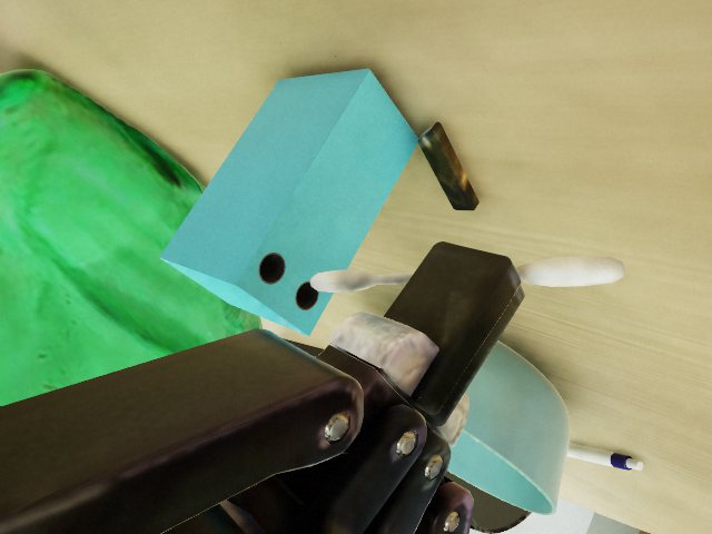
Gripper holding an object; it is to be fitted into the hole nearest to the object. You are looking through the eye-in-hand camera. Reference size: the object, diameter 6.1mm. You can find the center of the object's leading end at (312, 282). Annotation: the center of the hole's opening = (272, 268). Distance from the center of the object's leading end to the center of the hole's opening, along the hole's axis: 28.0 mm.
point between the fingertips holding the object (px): (483, 264)
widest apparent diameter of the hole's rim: 30 px
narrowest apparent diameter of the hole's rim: 24 px
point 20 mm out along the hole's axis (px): (310, 279)
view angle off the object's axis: 49 deg
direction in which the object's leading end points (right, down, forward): [-0.80, 0.05, 0.59]
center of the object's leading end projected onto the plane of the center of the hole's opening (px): (257, 265)
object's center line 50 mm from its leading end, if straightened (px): (455, 325)
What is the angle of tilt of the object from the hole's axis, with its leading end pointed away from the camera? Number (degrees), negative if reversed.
-6
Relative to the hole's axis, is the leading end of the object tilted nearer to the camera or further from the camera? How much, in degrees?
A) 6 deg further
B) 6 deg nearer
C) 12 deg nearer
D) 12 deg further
B
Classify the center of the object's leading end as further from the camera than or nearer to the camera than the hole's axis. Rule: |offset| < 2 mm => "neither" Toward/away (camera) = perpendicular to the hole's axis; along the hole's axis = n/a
nearer
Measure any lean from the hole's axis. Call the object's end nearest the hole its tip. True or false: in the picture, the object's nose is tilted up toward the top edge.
False
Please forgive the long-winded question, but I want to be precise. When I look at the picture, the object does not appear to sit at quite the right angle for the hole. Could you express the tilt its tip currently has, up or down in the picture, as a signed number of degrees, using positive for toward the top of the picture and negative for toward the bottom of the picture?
-14°
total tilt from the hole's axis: 16 deg
